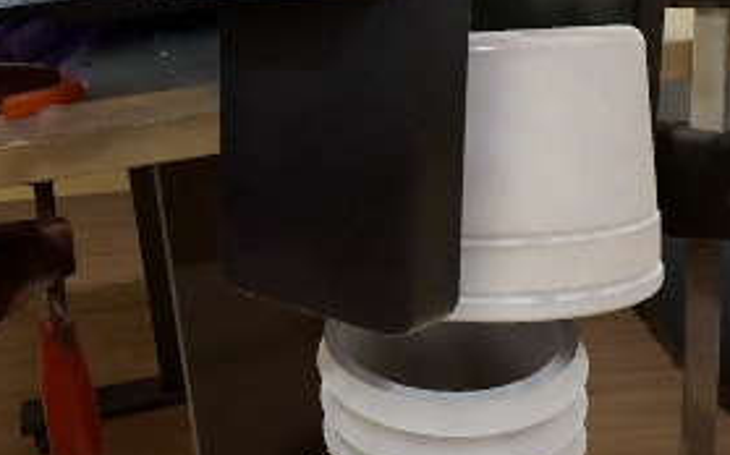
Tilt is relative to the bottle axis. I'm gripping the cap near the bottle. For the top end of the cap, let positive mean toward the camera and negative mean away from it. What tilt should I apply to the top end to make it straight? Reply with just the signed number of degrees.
14.1
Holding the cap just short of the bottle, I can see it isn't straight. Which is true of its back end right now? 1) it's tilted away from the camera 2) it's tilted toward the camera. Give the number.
1
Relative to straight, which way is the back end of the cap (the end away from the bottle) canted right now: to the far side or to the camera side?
Far side
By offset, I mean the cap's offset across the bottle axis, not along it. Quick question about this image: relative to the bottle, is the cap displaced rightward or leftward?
It's displaced rightward.
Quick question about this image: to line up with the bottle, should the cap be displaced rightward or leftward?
It should be displaced leftward.
